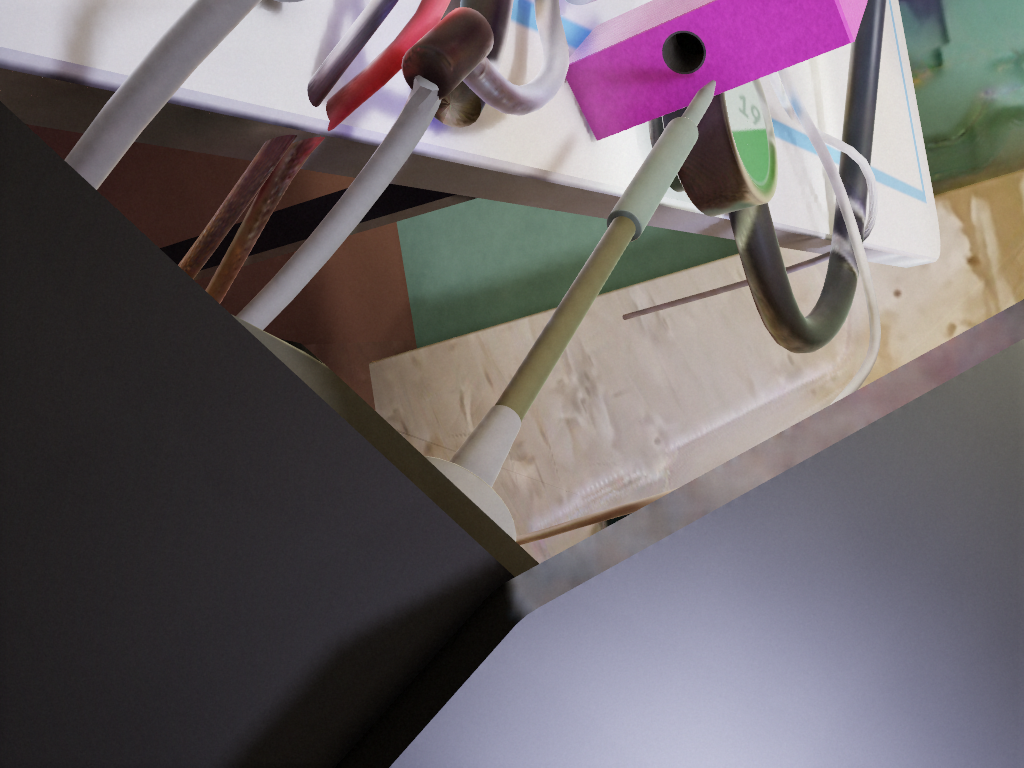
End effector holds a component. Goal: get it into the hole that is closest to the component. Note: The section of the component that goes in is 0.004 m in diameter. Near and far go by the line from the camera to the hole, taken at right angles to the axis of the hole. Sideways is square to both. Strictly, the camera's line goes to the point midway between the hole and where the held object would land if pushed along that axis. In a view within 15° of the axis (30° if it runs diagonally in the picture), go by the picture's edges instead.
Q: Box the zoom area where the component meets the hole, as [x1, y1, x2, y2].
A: [590, 0, 790, 200]
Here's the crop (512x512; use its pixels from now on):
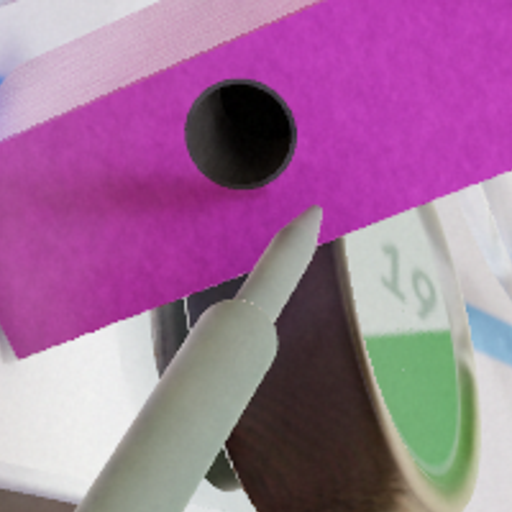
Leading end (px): x=315, y=211
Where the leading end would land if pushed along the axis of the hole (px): x=329, y=186
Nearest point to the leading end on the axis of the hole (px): x=225, y=158
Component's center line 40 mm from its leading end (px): x=194, y=406
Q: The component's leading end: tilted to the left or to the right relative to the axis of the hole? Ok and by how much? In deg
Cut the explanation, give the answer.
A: Right, 1 degree
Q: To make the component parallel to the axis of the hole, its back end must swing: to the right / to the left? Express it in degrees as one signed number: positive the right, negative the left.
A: 1
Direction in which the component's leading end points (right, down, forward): [0.38, -0.60, 0.70]
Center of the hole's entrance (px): x=240, y=134
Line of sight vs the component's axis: 27 degrees
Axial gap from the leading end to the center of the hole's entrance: 6 mm
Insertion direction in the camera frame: [0.34, -0.58, 0.74]
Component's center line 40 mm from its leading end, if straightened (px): x=216, y=390
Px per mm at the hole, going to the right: 10.5
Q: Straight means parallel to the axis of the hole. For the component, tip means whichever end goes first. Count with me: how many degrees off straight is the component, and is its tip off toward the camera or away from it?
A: 3 degrees, toward the camera.
